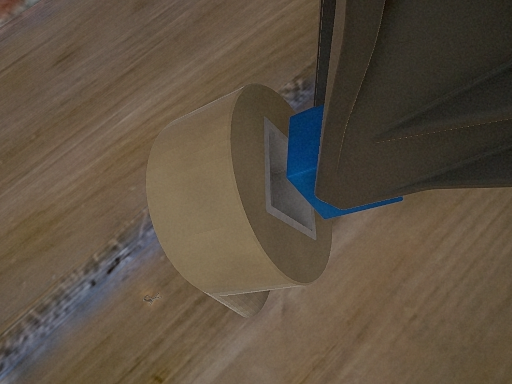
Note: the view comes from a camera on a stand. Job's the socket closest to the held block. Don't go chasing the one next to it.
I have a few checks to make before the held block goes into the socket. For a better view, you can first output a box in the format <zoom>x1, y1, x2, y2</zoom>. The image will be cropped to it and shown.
<zoom>180, 80, 410, 310</zoom>
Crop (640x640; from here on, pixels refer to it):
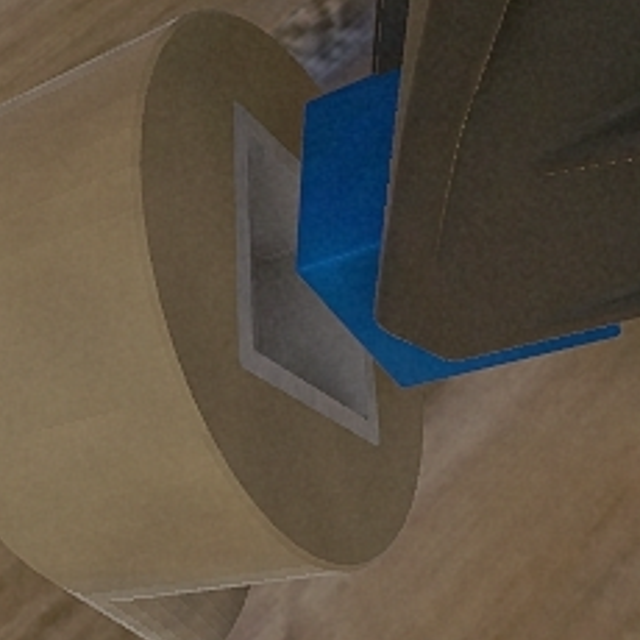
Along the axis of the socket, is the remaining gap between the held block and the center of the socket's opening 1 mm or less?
no
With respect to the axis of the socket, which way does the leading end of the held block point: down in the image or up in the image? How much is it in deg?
down, 1 degree
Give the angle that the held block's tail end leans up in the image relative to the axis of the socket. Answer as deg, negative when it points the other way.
1
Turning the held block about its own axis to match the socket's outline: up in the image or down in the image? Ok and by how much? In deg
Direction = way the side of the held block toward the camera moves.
down, 12 degrees
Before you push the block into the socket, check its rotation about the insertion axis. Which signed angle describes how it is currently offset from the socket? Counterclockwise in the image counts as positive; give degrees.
-12°
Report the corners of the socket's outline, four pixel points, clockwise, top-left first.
(246, 129), (353, 229), (369, 421), (252, 348)
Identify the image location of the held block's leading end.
(351, 247)
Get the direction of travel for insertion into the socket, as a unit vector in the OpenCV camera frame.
[-0.83, 0.25, 0.50]
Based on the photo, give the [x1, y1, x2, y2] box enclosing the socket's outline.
[246, 129, 369, 421]
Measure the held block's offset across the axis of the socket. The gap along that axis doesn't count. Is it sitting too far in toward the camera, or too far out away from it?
Too far in toward the camera
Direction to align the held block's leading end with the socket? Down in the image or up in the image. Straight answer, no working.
down
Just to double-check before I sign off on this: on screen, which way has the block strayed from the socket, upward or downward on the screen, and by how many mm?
Upward, 2 mm
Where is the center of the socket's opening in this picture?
(310, 280)
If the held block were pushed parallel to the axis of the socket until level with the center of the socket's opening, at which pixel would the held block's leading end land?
(295, 264)
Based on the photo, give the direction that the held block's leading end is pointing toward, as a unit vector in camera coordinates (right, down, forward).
[-0.83, 0.26, 0.50]
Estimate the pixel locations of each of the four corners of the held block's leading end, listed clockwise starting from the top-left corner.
(302, 100), (396, 227), (400, 391), (292, 272)
